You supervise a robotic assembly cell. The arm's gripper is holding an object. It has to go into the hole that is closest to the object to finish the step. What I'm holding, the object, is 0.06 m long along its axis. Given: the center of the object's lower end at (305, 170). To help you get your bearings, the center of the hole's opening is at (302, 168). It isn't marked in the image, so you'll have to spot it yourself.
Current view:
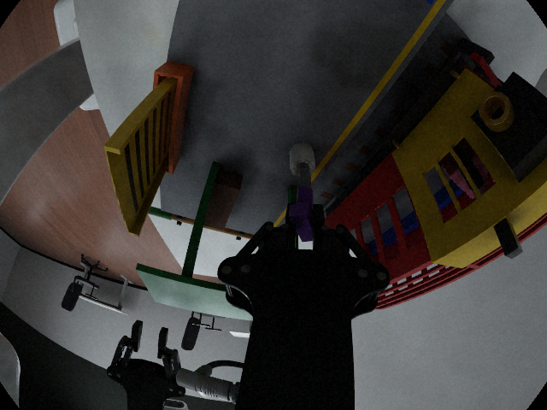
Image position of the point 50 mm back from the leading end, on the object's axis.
(304, 218)

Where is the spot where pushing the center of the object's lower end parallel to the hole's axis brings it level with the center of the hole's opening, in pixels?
(305, 164)

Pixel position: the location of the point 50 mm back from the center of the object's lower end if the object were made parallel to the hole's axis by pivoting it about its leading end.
(308, 218)

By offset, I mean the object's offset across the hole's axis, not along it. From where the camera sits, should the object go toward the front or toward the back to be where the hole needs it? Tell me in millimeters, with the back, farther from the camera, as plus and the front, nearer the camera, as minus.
+5 mm

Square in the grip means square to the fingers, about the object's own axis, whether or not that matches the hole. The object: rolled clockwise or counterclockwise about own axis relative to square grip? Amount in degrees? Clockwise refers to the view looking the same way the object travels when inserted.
Hard to tell from this view: somewhere between 5° clockwise and 32° counterclockwise. I'd look again from closer, or from another side.

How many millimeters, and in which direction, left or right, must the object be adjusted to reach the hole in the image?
2 mm, left

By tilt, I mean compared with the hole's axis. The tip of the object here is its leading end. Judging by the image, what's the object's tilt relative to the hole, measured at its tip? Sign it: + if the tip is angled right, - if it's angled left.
4°

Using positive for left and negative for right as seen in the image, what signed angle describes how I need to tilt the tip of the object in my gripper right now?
4°
